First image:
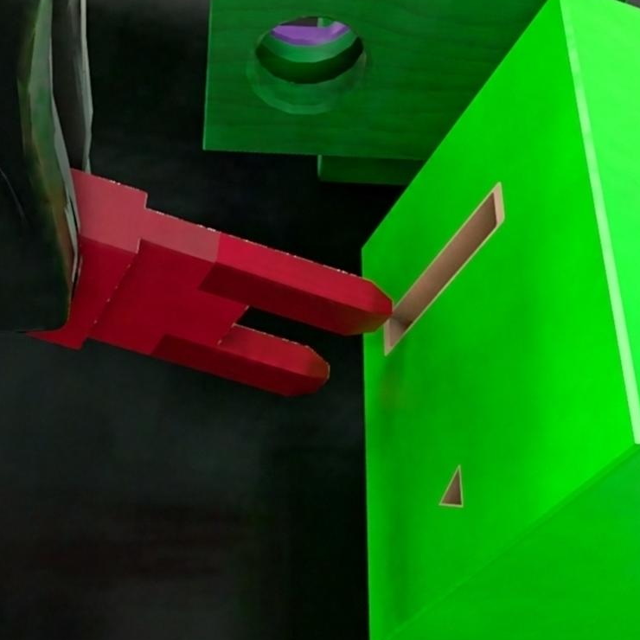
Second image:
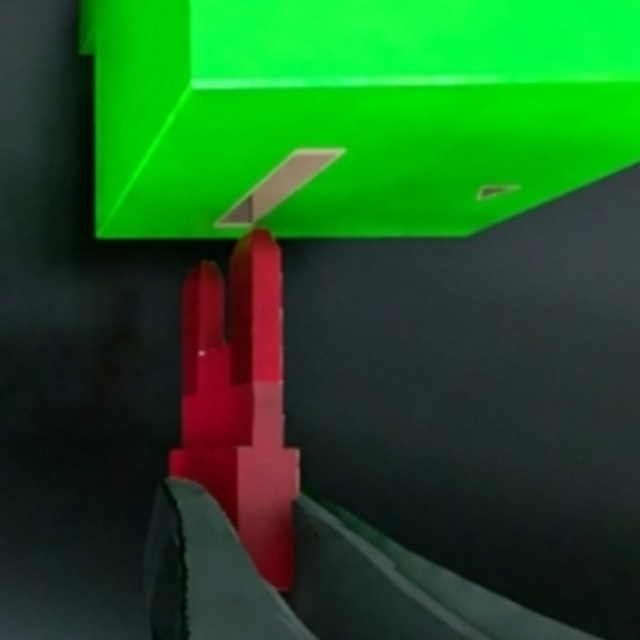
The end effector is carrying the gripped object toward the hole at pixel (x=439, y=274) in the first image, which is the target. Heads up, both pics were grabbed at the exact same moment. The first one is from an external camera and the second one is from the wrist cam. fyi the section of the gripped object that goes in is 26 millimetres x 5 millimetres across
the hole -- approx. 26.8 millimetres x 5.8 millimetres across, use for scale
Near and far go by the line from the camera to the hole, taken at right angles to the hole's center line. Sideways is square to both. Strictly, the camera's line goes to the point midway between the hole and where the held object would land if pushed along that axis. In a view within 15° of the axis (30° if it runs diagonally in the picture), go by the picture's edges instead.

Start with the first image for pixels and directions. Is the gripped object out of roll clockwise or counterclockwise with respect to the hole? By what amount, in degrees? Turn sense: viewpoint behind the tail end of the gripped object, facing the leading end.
Clockwise, 6°
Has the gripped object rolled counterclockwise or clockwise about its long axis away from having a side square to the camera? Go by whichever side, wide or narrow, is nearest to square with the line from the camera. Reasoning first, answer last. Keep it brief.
Across its leading end, its midline runs from (351, 359) to (353, 338)
Square to the camera, that would run from (348, 361) to (356, 337)
So it's rolled about 36° counterclockwise
Final answer: Counterclockwise
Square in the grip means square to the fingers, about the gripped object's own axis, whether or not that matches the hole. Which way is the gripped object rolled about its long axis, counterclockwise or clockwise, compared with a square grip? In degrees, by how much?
Clockwise, 6°
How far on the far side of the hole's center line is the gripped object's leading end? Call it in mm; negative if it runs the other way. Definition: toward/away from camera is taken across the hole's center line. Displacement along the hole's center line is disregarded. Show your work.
The first image: leading end at (352, 349), hole at (439, 274)
The second image: leading end at (226, 249), hole at (270, 193)
Let g be the gap along the axis, d the offset away from the first image's camera, and s the offset downward in the first image
s ≈ 12.9 mm
In the first image it looks 7.9 mm out along the axis: 0.92 g + 0.4 d - 0.02 s = 7.9
In the second image it looks -7.2 mm across the axis (right is positive): -0.92 d + 0.38 s = -7.2
Solving: g = 3.1 mm, d = 13.2 mm
Final answer: 13.2
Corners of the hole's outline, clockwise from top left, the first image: (493, 190), (497, 225), (390, 349), (388, 316)
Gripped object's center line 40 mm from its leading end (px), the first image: (83, 266)
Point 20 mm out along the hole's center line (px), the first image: (296, 231)
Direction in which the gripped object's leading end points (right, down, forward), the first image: [0.94, 0.27, 0.18]
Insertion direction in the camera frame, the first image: [0.95, 0.25, 0.18]
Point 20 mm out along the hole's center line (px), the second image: (272, 322)
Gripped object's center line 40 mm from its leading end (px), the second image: (227, 471)
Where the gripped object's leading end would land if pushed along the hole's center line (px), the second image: (225, 232)
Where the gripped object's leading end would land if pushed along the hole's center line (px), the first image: (372, 354)
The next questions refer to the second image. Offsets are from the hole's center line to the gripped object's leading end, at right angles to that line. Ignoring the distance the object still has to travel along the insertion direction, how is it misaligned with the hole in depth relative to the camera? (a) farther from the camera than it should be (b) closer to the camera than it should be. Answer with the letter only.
a
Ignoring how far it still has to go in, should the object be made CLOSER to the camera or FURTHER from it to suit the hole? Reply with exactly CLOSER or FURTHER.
CLOSER
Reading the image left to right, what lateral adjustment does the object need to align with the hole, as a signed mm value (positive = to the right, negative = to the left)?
+6.7 mm
